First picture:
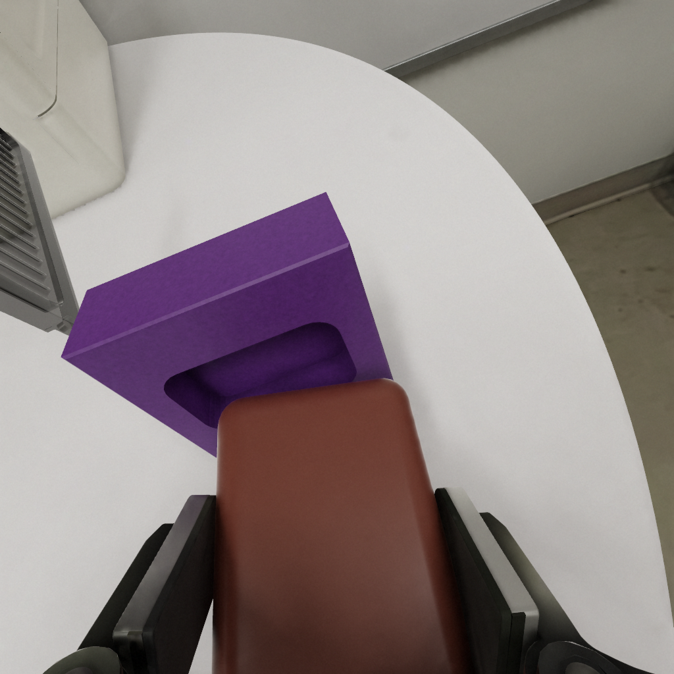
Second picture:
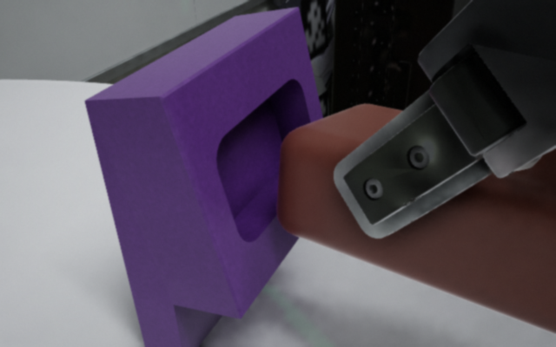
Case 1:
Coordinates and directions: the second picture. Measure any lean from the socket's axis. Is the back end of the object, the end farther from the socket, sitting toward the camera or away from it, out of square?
Toward the camera
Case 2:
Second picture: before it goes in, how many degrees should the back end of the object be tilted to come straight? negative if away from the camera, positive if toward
-2°
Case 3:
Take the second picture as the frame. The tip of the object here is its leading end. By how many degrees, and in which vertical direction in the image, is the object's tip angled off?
13° up
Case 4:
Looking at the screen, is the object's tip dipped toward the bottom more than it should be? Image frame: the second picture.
No
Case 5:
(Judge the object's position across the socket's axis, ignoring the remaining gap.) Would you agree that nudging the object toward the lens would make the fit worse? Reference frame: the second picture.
No
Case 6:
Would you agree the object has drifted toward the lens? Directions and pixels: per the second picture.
No
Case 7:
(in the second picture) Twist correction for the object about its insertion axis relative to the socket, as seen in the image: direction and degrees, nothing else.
counterclockwise 14°
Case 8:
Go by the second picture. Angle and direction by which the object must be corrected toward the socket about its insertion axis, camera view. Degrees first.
14° counterclockwise
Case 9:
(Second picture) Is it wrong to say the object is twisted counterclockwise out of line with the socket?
Yes
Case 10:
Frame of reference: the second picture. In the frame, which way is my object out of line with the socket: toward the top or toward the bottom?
bottom
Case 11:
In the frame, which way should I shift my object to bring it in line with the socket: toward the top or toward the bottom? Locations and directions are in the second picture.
top
